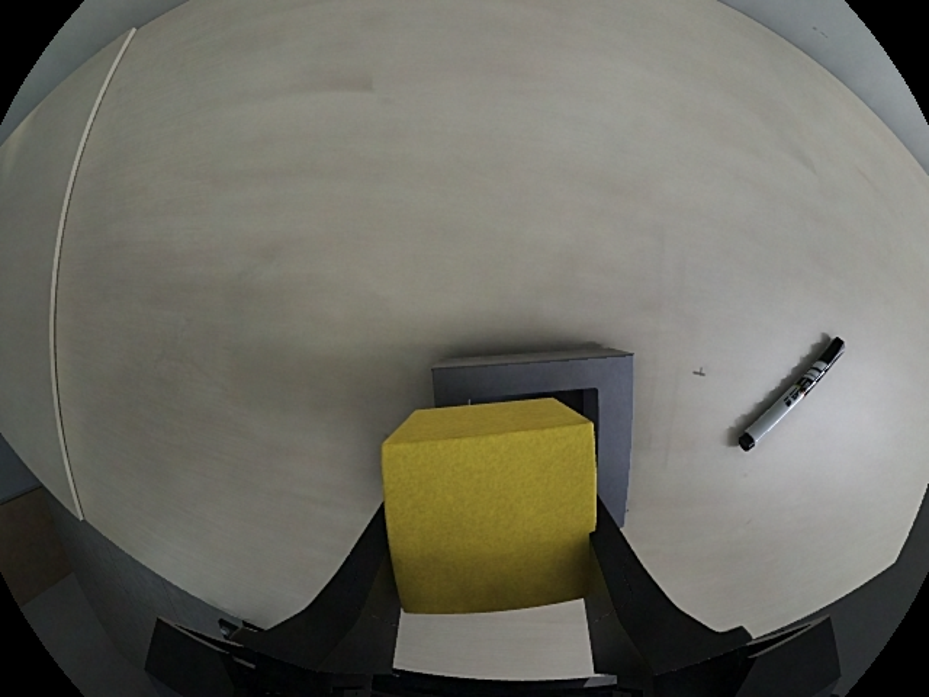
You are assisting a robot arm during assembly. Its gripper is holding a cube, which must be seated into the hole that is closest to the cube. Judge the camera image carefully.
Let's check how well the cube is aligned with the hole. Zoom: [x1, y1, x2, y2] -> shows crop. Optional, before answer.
[340, 277, 760, 697]
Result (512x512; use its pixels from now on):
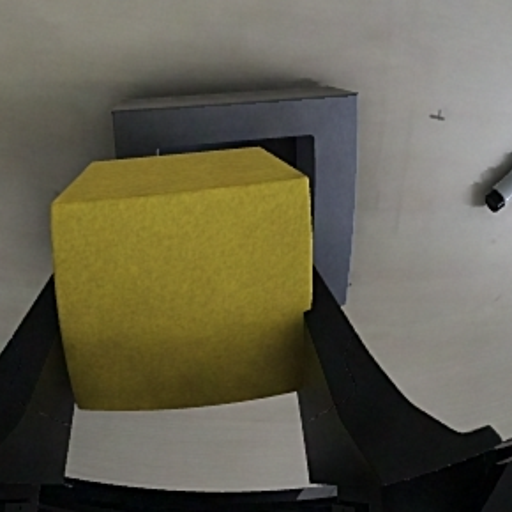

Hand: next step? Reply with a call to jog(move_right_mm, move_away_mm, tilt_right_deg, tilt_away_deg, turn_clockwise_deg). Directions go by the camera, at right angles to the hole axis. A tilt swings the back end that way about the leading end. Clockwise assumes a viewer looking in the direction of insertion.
jog(23.0, 8.3, -1, 5, 2)
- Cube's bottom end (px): (181, 236)
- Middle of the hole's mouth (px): (238, 217)
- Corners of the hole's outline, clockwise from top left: (153, 146), (315, 134), (310, 275), (163, 289)
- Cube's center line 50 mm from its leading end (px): (186, 300)
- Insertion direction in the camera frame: [0.04, -0.09, 1.00]
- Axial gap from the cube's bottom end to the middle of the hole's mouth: 23.6 mm
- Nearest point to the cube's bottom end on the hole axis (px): (247, 241)
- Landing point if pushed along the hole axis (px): (180, 212)
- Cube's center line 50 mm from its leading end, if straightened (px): (186, 315)
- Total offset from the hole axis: 24.4 mm
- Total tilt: 5.3 deg
